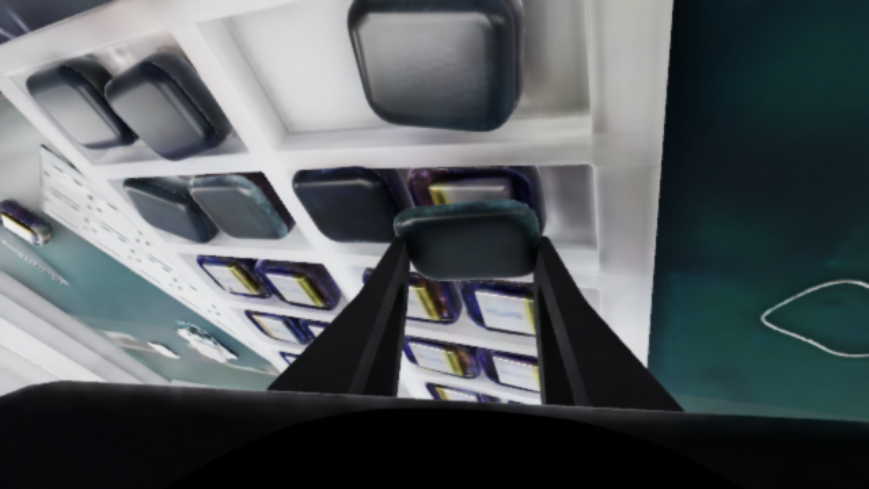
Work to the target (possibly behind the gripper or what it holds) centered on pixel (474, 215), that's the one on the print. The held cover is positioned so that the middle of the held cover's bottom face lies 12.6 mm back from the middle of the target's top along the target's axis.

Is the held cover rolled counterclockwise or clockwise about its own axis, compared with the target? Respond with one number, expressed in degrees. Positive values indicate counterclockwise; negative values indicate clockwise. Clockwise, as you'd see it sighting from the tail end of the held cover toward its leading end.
-3

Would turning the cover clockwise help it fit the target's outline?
No.

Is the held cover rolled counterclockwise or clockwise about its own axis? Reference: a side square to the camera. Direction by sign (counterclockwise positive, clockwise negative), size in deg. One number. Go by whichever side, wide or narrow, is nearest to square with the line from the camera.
+16

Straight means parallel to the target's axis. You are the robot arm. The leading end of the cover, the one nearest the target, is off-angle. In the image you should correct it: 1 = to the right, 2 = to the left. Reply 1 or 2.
1
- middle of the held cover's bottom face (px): [469, 242]
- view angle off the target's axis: 46 degrees
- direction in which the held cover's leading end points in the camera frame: [0.13, -0.79, 0.60]
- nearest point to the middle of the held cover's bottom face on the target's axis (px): [463, 240]
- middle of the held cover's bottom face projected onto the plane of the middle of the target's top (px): [479, 217]
